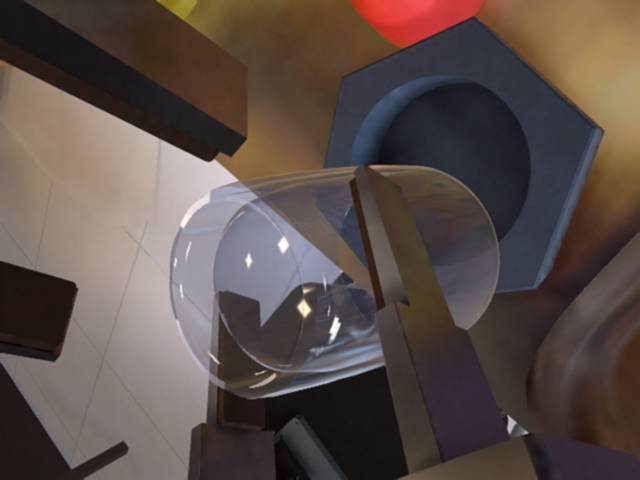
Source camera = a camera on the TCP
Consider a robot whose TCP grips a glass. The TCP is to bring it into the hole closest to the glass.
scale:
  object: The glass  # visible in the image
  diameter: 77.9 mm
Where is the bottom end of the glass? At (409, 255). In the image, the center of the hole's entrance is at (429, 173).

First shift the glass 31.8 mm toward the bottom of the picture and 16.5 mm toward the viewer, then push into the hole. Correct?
No. That move goes the wrong way. Tilt the glass's tail end 5.4 degrees toward the bottom of the picture, pivoting on its leading end. Shift the glass 31.8 mm toward the top of the picture and 16.5 mm toward the viewer. Then slide it straight in.
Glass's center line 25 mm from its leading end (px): (380, 261)
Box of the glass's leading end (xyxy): [337, 166, 499, 343]
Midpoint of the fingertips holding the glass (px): (297, 249)
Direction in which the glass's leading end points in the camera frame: [0.60, -0.07, 0.80]
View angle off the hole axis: 22.0 degrees
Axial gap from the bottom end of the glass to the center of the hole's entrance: 6.7 mm
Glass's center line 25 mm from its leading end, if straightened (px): (383, 267)
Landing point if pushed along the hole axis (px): (415, 253)
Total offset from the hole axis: 35.8 mm
